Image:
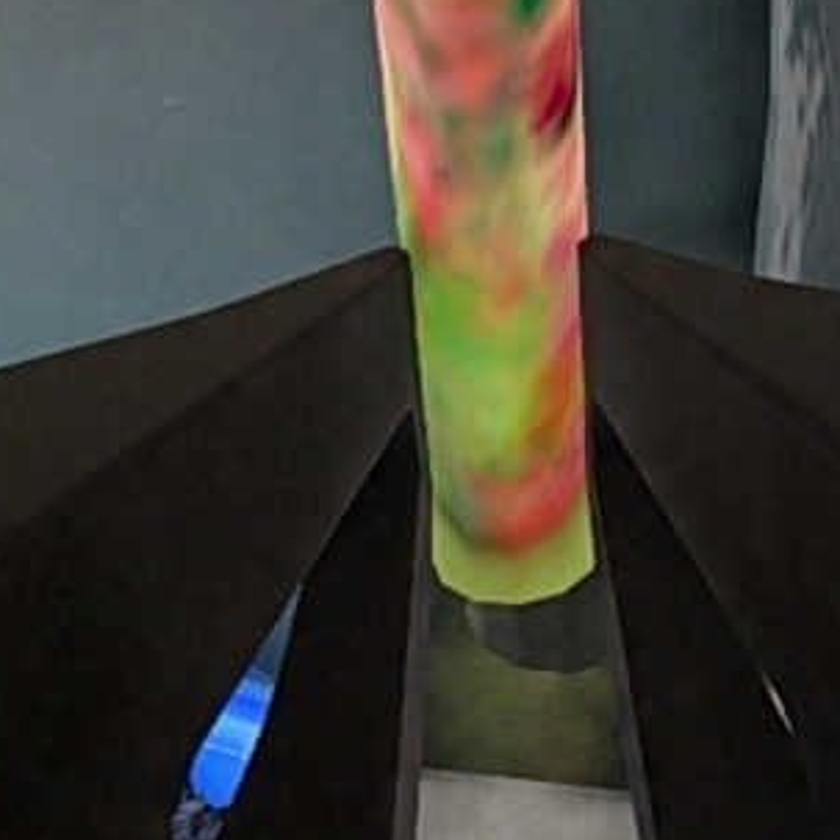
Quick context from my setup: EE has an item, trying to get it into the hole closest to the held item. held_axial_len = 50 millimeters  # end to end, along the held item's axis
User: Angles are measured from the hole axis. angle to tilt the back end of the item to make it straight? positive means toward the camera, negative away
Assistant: +3°

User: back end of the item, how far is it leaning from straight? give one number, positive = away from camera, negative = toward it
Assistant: +3°

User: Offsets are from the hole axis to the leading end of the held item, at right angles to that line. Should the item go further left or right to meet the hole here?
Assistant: right

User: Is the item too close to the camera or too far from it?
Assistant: Too far

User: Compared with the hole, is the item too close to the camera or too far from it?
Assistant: Too far

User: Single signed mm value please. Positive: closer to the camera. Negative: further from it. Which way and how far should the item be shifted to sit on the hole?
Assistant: 1.6
